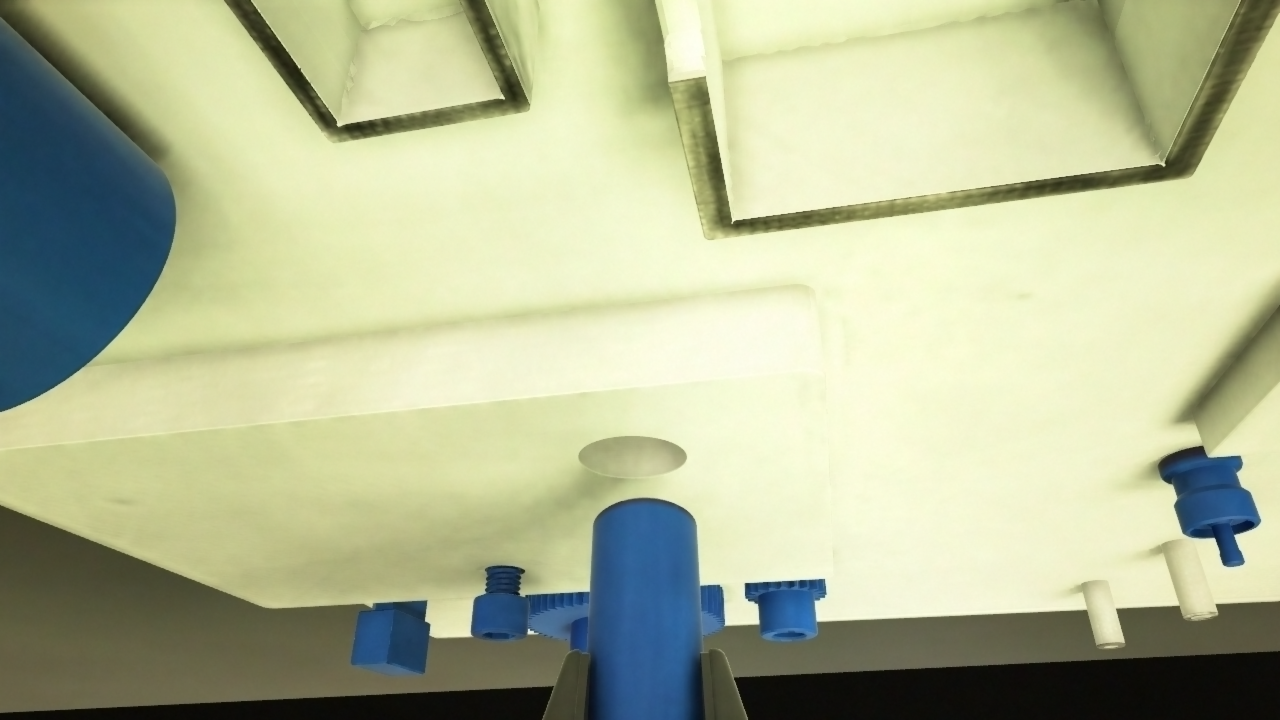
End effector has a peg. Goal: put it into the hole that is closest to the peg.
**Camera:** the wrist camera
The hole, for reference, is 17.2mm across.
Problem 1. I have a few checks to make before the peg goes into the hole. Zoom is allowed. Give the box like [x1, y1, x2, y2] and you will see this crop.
[370, 280, 810, 720]
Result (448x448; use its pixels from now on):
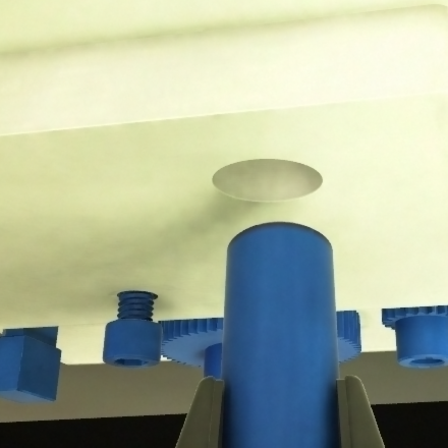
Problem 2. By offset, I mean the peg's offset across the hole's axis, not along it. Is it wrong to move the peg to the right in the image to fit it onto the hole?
Yes
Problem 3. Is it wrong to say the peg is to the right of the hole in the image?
No
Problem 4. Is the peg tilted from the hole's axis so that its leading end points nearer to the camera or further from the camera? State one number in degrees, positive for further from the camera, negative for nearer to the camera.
16
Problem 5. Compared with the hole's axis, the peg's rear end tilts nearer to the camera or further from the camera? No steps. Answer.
nearer
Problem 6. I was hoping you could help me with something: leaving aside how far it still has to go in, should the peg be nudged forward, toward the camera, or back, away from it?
back
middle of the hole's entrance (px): (267, 182)
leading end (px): (279, 250)
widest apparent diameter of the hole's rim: 110 px
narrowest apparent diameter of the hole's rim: 42 px
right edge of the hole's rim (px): (322, 182)
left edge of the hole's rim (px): (212, 182)
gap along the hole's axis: 12.1 mm
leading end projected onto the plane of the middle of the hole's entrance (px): (279, 174)
